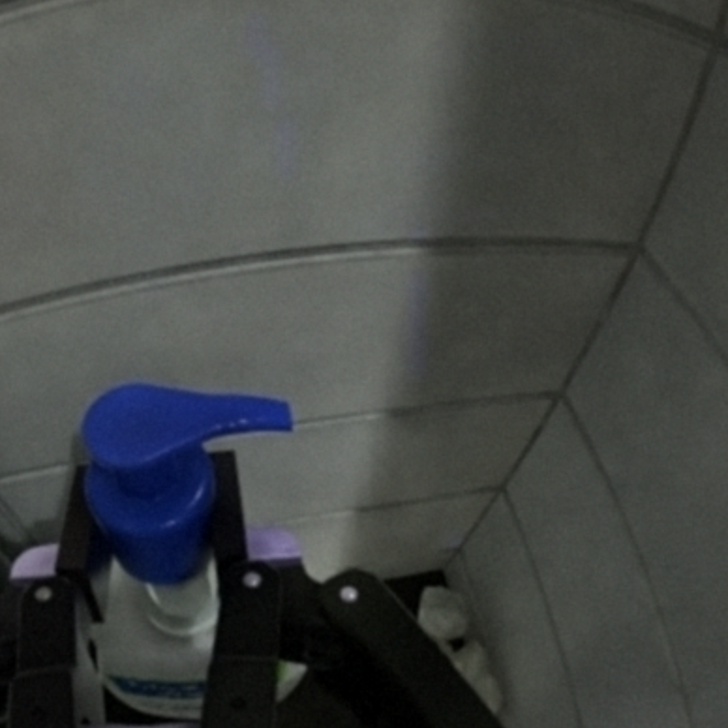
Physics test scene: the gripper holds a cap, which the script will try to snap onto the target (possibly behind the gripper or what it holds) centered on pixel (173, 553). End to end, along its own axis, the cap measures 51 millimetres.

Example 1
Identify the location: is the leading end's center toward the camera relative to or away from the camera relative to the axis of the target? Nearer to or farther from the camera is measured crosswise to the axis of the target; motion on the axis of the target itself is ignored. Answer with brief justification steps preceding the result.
Leading end at (164, 532), target at (173, 553)
Gap along the axis ≈ 25.2 mm
Pushed straight on, it lands at (176, 568)
Its miss has a component of 15.2 px toward the camera
Scale that way ≈ 2.94 px/mm
Offset = 15.2 / 2.94 = 5.2 mm
=> toward
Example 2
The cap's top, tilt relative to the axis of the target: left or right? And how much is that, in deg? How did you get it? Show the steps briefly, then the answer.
Leading end at (164, 532)
50 mm back along its center line: (131, 424)
If it were straight, that would be at (127, 422)
The difference has a component of 3.3 px right
At about 5.11 px/mm, that's 3.3 / 5.11 = 0.6 mm
Its top leans asin(0.6 / 50) = 1° that way, so its leading end points left
=> right, 1 degree
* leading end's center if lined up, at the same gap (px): (161, 516)
